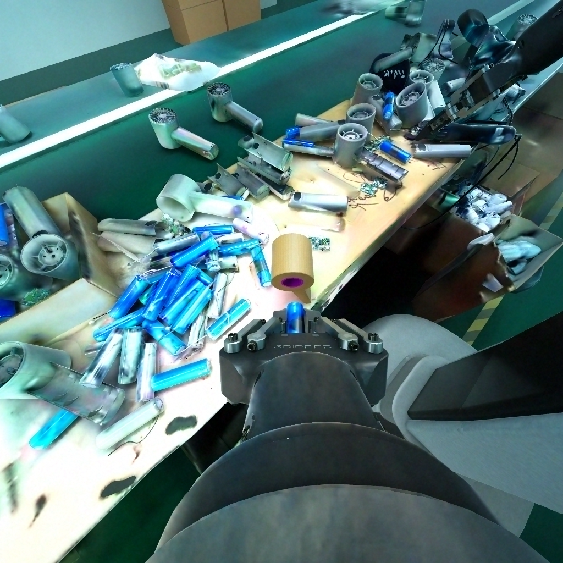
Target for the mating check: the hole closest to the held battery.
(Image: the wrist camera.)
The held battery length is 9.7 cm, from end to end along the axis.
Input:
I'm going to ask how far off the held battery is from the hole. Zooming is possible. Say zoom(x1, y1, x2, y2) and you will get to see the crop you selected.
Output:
zoom(240, 260, 340, 360)
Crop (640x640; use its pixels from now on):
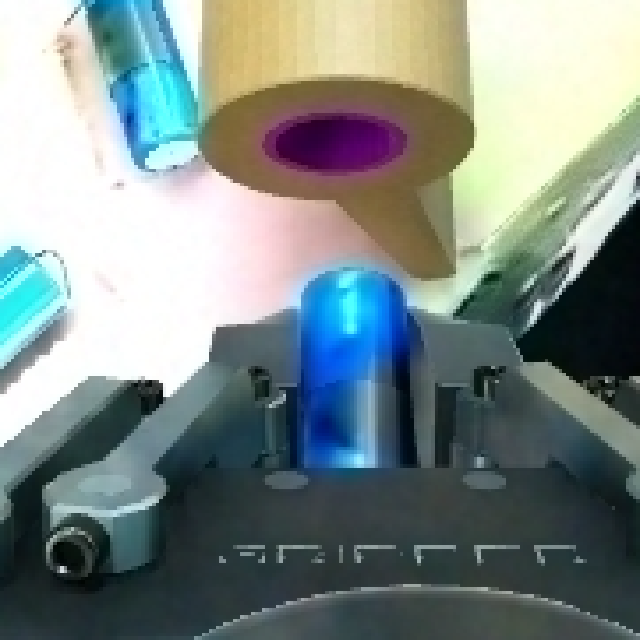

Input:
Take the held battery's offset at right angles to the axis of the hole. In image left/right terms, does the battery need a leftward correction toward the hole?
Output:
Yes

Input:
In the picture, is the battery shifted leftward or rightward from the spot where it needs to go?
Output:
It's shifted rightward.

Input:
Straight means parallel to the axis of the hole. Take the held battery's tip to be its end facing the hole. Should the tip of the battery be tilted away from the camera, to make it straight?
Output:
No

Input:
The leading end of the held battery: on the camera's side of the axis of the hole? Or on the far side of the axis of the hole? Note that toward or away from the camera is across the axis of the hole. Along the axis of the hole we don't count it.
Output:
far side

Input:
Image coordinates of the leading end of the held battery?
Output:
x=352, y=296

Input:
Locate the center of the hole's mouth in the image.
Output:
x=335, y=145

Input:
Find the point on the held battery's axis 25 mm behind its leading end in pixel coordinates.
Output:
x=355, y=427

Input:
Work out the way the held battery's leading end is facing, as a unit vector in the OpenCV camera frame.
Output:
[0.02, -0.75, 0.66]

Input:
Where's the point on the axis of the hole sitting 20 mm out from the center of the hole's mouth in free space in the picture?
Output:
x=336, y=250

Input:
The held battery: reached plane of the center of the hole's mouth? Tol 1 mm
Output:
no

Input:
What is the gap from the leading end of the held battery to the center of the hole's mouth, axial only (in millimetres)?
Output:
27.1 mm

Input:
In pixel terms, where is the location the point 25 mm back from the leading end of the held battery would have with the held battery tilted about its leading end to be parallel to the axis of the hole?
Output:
x=355, y=442

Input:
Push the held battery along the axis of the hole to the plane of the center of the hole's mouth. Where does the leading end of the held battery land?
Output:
x=349, y=153
